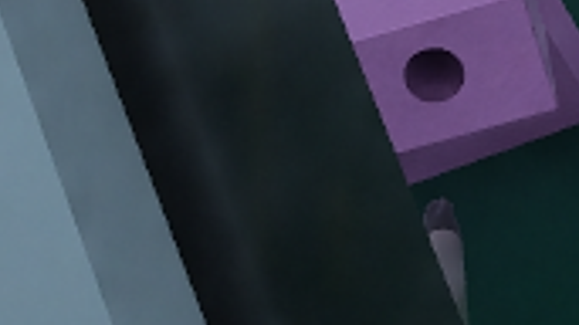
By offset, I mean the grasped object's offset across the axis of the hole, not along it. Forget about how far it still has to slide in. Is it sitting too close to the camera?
No

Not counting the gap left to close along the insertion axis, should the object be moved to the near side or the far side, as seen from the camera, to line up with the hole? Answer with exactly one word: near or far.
near

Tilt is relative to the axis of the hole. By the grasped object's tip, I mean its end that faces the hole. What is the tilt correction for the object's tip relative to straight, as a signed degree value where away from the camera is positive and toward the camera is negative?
-6°

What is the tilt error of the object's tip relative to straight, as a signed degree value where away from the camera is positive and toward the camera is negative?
+6°
